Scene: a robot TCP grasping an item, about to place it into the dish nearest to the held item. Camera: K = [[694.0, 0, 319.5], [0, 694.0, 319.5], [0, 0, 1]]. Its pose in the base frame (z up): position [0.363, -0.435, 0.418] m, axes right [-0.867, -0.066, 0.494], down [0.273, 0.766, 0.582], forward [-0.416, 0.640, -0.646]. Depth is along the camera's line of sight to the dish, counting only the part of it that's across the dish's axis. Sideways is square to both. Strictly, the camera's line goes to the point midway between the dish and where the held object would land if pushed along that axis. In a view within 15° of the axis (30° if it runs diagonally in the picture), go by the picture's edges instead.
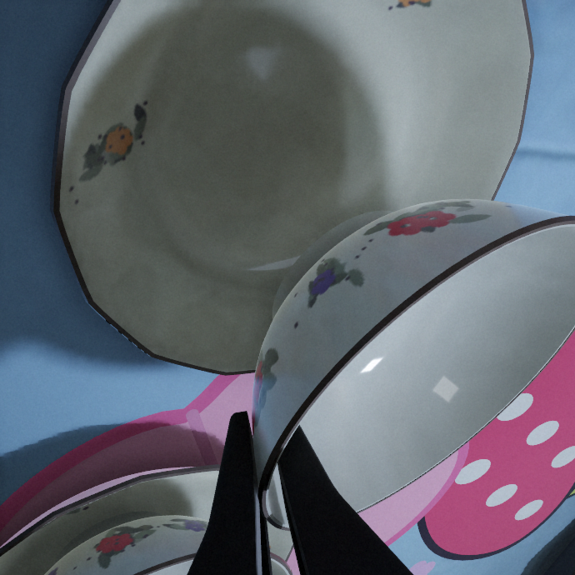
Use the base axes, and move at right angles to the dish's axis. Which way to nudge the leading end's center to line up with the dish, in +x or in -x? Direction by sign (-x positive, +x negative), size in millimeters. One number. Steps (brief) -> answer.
Move down in the image ≈ -15.0 mm, along [0.75, 0.66, 0.00]
Move away from the camera ≈ -20.7 mm, along [-0.66, 0.75, 0.00]
x: -15.0 × 0.75 + -20.7 × -0.66 = 2.4 mm
=> -2.4

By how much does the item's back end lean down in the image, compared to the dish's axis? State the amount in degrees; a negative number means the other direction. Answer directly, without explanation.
2

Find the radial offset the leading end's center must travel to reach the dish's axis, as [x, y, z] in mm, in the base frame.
[2.4, -25.4, 0.0]

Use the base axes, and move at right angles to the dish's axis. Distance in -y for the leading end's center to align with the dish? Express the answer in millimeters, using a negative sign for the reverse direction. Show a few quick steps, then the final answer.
Move down in the image ≈ -15.0 mm, along [0.75, 0.66, 0.00]
Move away from the camera ≈ -20.7 mm, along [-0.66, 0.75, 0.00]
y: -15.0 × 0.66 + -20.7 × 0.75 = -25.4 mm
=> 25.4

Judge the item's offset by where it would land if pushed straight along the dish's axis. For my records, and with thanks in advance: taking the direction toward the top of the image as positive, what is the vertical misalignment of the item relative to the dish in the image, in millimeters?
-15.0 mm

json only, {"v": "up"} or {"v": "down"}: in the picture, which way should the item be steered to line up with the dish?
{"v": "up"}

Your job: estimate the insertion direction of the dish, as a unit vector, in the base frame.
[0.00, 0.00, -1.00]

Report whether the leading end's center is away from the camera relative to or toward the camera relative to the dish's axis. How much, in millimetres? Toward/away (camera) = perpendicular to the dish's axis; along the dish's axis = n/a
Away, 20.7 mm

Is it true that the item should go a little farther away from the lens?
No

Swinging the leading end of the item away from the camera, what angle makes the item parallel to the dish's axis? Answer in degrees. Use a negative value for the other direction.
11

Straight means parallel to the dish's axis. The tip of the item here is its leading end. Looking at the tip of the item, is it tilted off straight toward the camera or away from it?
Toward

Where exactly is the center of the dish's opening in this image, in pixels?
(327, 170)

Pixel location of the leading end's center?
(343, 279)

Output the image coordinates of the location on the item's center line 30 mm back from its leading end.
(423, 368)

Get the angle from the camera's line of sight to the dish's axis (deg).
41°

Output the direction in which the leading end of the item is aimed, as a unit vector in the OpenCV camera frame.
[-0.56, -0.67, 0.48]

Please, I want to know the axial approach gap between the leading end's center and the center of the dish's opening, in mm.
7.2 mm

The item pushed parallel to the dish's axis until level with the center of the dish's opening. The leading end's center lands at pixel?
(328, 262)

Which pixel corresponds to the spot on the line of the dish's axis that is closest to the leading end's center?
(344, 185)
